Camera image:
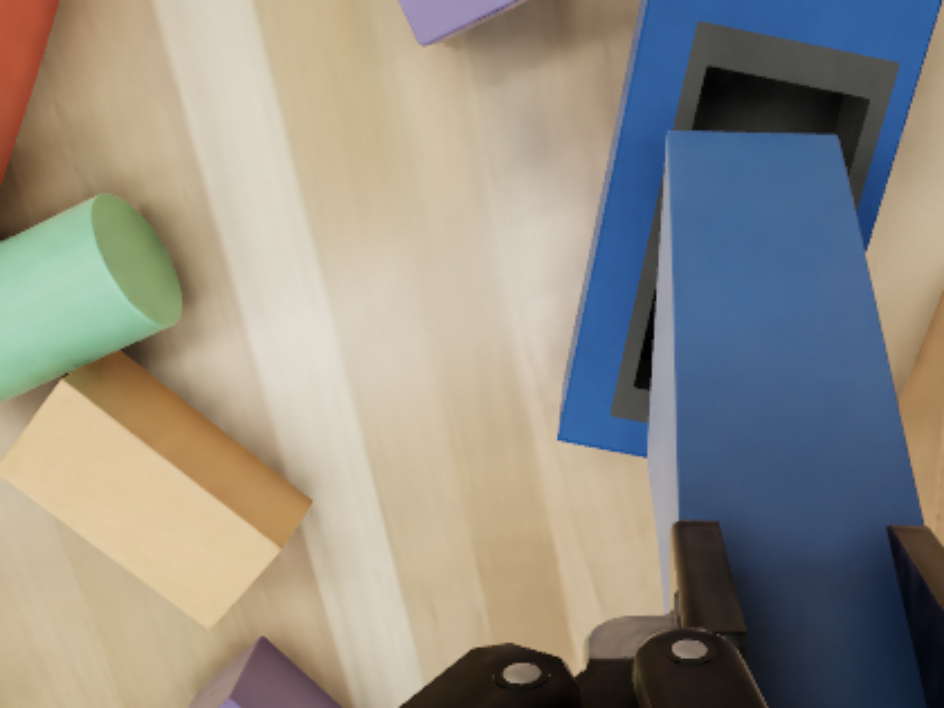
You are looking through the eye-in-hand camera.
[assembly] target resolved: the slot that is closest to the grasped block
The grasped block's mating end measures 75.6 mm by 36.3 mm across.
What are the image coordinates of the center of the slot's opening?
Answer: (745, 250)
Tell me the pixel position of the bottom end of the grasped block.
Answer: (736, 308)
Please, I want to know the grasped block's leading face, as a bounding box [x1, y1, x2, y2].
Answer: [646, 128, 837, 468]
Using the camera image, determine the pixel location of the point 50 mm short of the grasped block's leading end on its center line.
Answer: (766, 365)
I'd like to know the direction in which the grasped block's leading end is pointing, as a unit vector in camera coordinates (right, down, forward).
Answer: [0.02, -0.38, 0.92]
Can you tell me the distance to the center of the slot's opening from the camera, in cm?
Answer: 28.4 cm
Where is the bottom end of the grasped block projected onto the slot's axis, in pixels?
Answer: (758, 271)
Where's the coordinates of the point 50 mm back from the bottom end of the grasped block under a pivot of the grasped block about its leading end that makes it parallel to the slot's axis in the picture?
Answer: (766, 371)
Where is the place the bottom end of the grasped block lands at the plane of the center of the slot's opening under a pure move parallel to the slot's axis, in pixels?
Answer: (725, 285)
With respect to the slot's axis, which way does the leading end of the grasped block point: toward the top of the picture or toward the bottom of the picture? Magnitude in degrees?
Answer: Down, 1°
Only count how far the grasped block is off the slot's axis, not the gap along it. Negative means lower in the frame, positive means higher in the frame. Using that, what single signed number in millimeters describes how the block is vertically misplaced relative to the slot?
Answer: -8 mm
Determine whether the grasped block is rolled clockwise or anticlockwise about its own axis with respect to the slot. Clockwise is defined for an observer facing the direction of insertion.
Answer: Anticlockwise
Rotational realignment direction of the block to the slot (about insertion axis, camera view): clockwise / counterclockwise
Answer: clockwise
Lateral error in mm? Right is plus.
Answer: -4 mm
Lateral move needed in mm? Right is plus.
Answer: 4 mm
